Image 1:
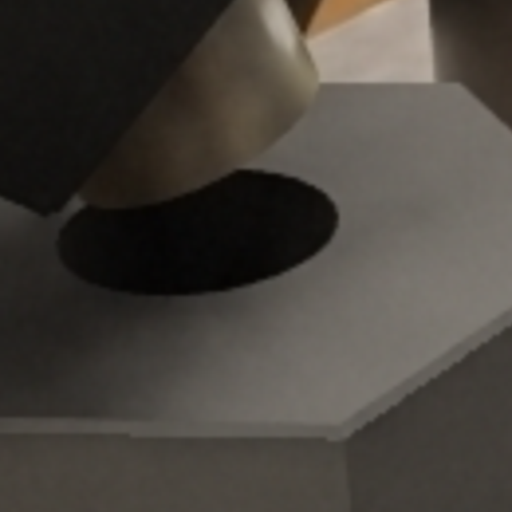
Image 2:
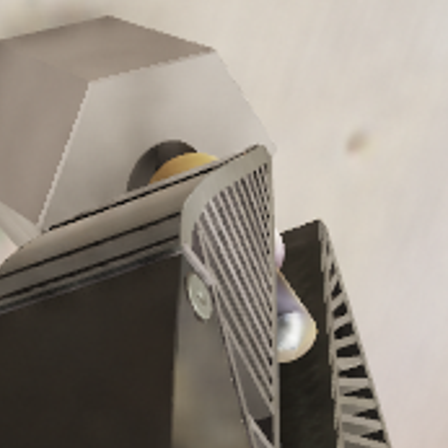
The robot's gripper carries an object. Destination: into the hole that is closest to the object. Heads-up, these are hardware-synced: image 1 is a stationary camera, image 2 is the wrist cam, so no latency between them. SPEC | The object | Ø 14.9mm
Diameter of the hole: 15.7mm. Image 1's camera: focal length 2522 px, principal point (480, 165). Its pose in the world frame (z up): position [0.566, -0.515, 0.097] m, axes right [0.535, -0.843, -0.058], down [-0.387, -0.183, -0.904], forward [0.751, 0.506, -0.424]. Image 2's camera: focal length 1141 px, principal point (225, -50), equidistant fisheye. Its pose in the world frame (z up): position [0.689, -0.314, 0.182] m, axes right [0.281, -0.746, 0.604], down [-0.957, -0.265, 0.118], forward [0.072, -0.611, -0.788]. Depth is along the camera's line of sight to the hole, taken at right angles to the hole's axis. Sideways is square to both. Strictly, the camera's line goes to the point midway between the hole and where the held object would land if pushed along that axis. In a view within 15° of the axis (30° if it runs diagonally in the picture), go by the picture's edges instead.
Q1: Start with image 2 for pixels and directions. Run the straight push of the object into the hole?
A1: Not yet. Swing the object's tail end 16° up in the image and 10° away from the camera, pivoting on its leading end. Then guide it straight in.
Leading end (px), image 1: (194, 126)
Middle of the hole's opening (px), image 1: (198, 229)
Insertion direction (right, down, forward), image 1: [0.06, 0.90, 0.42]
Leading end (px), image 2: (190, 194)
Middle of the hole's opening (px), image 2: (166, 185)
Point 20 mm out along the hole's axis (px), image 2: (240, 222)
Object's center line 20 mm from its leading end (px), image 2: (232, 256)
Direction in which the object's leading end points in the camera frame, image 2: [-0.34, -0.27, 0.90]
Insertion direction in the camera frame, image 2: [-0.60, -0.12, 0.79]
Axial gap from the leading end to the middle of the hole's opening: 6 mm
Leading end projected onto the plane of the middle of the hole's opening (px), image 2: (168, 183)
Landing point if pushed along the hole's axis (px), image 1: (206, 226)

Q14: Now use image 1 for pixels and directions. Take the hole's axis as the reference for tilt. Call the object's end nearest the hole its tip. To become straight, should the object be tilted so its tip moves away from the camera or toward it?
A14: It should be tilted so its tip moves toward the camera.

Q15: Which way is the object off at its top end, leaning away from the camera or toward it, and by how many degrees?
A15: Toward the camera, 2°
